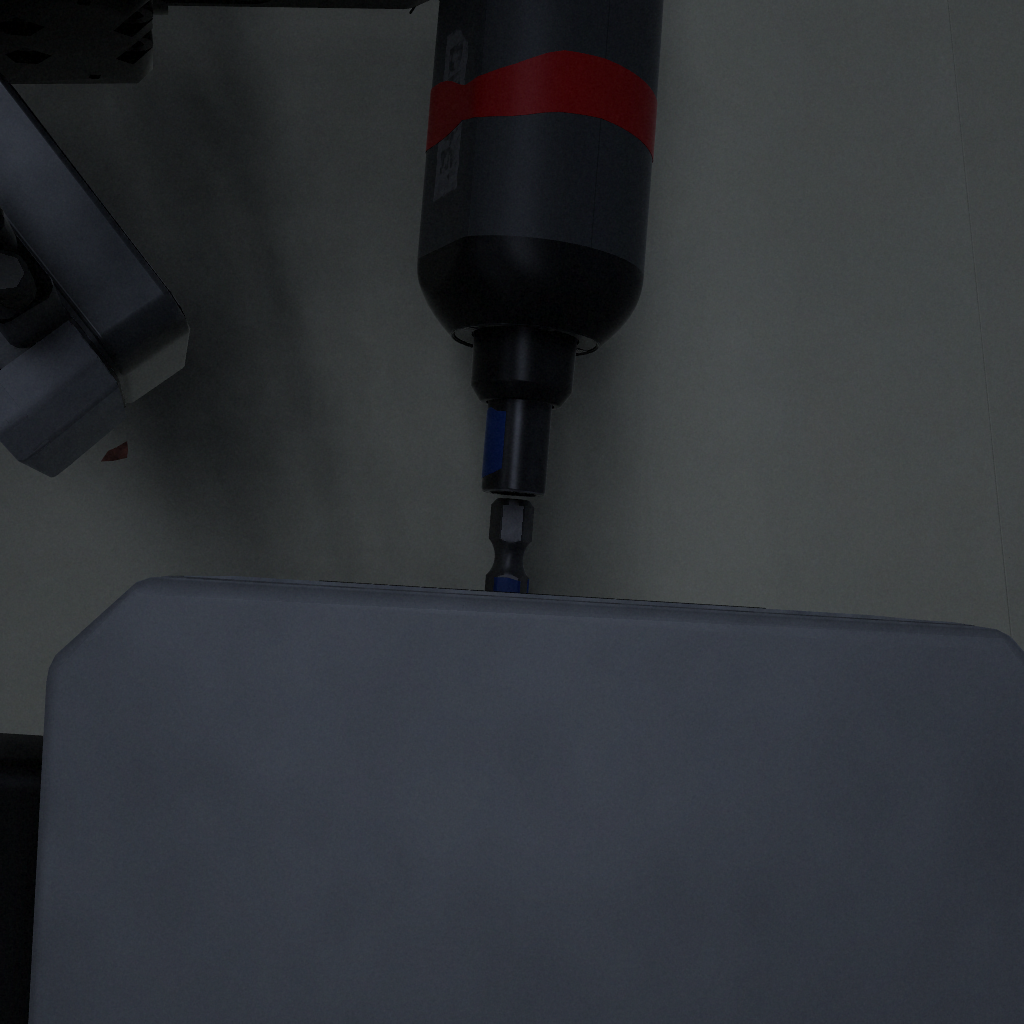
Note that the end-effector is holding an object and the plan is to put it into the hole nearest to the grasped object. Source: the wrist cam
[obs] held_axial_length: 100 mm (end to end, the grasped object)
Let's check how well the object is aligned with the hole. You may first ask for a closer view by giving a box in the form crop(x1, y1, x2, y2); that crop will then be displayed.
crop(460, 470, 600, 610)
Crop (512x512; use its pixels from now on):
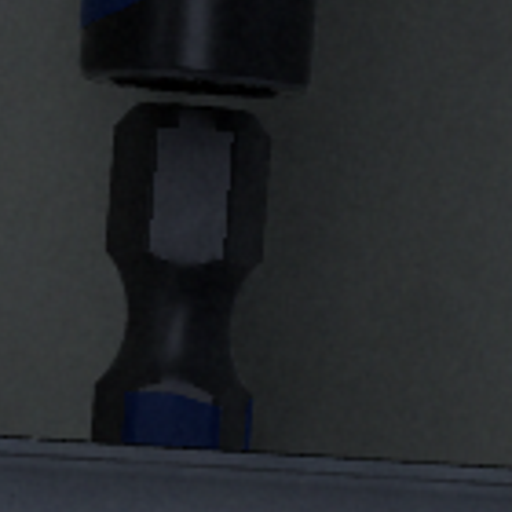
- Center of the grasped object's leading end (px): [195, 107]
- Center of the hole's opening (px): [194, 86]
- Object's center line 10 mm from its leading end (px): [178, 329]
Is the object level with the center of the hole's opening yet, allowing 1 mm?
Yes
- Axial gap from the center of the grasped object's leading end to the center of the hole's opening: 0.7 mm
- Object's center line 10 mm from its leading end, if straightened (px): [177, 329]
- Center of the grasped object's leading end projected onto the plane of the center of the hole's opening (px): [196, 92]
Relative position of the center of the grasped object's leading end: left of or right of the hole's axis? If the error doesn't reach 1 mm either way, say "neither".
neither
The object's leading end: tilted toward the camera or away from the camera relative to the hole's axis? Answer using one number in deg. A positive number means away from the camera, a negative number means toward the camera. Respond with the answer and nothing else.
-1
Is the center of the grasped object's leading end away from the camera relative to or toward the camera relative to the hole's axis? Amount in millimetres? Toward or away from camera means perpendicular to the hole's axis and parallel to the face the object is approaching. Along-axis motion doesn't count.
Unclear from this view: probably between 3.0 mm toward and 8.0 mm away. A closer look or another angle would help.
